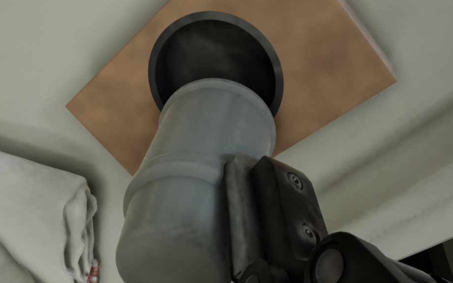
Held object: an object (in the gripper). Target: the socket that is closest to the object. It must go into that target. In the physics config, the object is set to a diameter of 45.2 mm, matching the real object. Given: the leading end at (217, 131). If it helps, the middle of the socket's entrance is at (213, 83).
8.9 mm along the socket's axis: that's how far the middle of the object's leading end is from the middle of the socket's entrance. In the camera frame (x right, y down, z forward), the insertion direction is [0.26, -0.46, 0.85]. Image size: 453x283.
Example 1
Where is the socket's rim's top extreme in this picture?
(212, 19)
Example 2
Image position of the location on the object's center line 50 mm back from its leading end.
(190, 217)
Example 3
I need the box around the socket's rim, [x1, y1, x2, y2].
[154, 20, 275, 138]
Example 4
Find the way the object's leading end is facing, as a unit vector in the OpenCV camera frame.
[0.15, -0.51, 0.85]
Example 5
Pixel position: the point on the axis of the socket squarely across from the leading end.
(206, 91)
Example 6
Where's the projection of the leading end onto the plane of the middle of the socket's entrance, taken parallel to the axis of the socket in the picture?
(222, 122)
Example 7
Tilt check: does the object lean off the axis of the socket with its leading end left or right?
left
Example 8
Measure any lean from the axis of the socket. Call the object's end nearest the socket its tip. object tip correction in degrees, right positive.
6
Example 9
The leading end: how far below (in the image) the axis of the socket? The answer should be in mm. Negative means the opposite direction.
16.3
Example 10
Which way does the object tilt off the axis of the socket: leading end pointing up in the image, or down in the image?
up
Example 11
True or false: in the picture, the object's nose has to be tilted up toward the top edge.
False
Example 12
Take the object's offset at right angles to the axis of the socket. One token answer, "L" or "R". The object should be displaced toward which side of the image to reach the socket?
L
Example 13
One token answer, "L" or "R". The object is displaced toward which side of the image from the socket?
R
